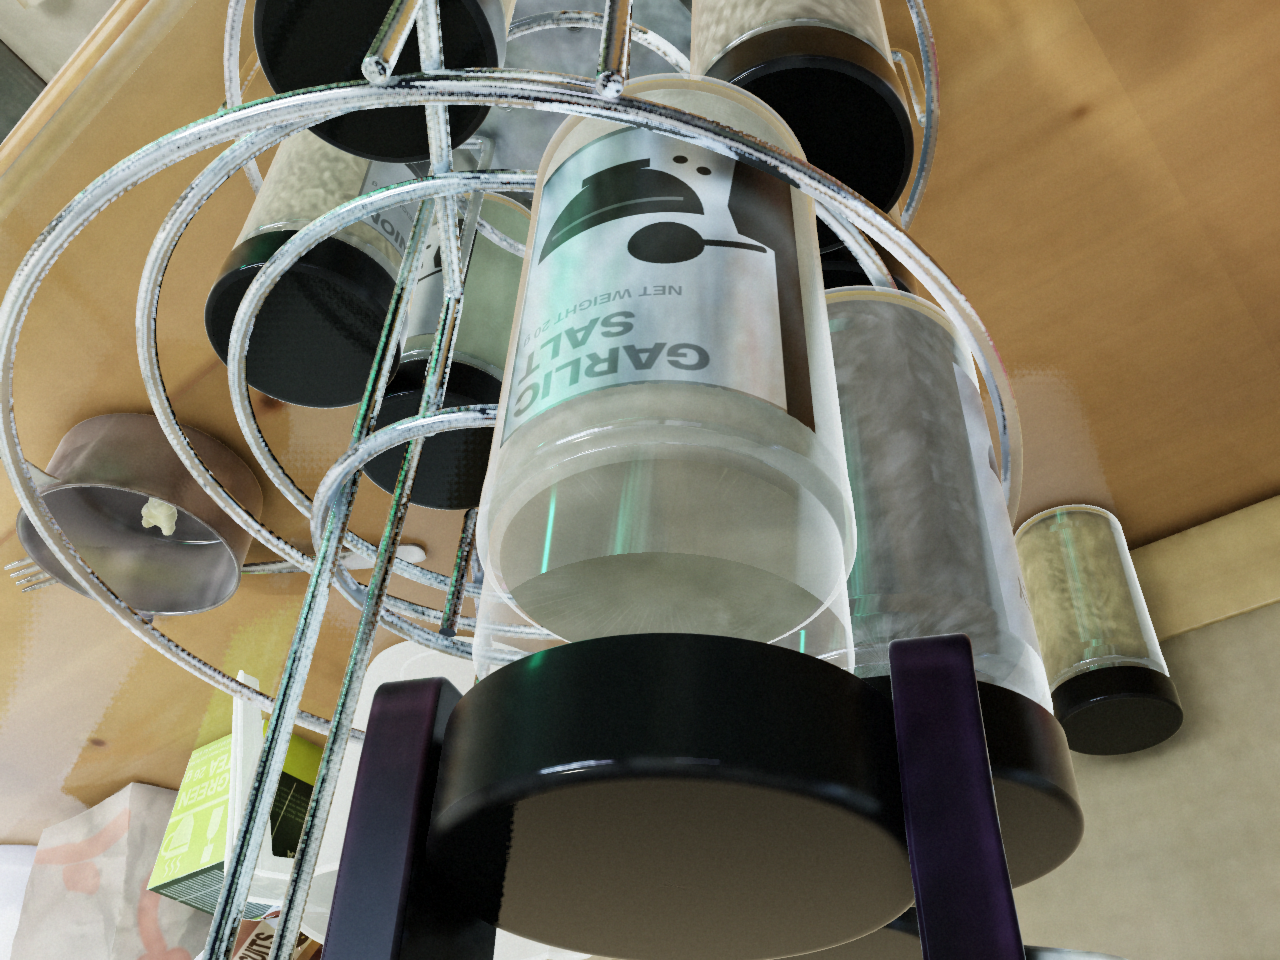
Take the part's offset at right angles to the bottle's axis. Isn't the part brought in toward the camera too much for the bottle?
Yes
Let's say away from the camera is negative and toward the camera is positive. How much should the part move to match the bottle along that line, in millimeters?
-2.1 mm
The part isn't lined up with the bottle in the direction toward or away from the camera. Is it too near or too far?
Too near
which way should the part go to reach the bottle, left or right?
left
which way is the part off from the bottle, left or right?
right
